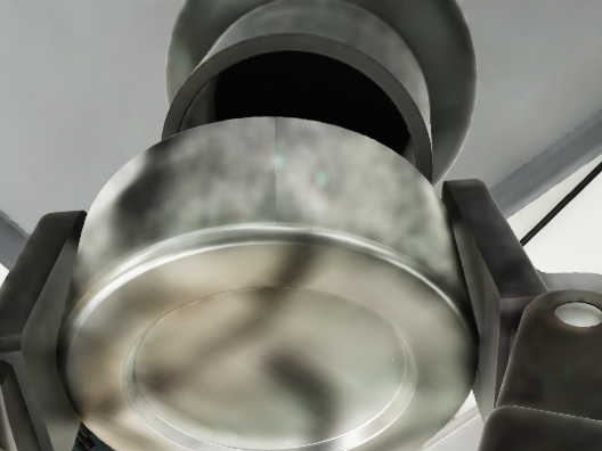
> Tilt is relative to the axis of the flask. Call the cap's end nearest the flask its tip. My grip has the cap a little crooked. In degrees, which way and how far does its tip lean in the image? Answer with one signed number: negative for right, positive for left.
12°
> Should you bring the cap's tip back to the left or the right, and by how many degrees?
The right, 12°
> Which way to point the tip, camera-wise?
Away from the camera.
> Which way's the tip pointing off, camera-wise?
Toward the camera.
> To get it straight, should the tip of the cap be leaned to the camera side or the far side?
Lean it 12° to the far side.
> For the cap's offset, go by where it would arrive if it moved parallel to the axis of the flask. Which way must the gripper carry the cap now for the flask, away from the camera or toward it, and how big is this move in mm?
Toward the camera, 5 mm.
